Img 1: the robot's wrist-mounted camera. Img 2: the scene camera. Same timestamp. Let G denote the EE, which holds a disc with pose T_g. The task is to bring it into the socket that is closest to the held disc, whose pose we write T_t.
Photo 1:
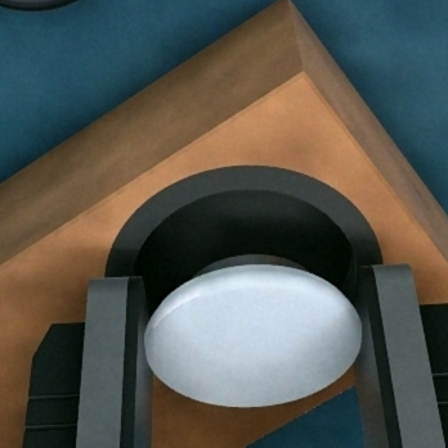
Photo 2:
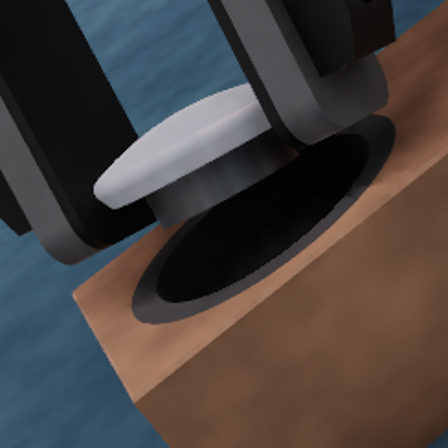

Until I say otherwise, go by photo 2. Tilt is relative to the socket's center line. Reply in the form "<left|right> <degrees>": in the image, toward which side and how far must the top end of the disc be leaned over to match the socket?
left 8.5
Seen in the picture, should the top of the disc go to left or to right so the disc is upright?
left
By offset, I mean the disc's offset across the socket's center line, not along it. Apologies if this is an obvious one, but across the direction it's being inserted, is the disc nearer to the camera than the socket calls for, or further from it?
nearer
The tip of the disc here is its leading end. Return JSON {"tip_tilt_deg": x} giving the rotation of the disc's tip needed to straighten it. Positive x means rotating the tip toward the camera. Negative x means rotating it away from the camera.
{"tip_tilt_deg": -13.1}
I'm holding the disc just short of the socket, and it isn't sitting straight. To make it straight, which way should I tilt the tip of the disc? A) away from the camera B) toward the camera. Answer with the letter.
A
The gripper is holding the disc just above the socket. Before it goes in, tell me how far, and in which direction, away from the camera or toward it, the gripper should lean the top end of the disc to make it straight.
13.1 degrees, toward the camera
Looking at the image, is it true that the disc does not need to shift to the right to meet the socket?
No
